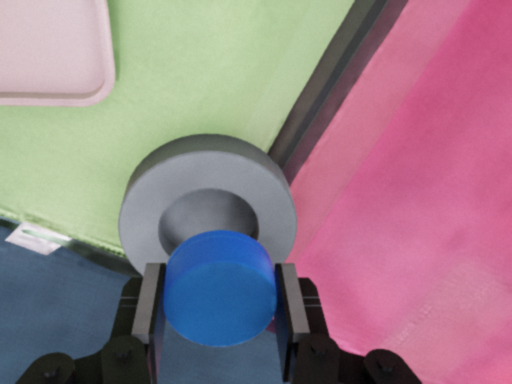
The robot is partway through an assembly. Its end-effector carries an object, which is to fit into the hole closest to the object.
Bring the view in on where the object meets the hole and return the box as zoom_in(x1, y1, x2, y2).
zoom_in(80, 130, 330, 380)
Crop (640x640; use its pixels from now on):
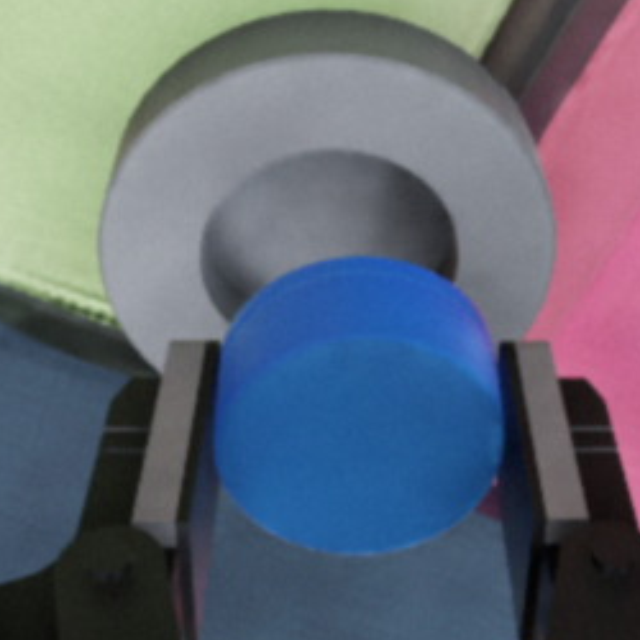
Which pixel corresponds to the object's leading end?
(358, 365)
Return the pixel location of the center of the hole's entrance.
(330, 260)
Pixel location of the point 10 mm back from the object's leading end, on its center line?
(359, 411)
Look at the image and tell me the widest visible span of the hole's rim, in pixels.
258
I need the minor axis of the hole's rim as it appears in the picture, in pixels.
212
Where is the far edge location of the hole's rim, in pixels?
(333, 362)
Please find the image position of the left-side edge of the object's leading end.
(219, 370)
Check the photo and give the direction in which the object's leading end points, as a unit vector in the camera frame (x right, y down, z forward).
[-0.08, -0.50, 0.86]
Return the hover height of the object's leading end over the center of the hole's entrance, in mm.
30.3
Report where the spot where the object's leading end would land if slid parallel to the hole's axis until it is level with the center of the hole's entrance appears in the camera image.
(354, 249)
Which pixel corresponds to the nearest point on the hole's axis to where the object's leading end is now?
(331, 378)
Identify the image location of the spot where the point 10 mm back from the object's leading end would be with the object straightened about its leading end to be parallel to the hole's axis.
(360, 411)
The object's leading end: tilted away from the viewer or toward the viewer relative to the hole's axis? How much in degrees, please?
0°
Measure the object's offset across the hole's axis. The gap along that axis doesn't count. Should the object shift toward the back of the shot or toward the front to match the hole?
Toward the back
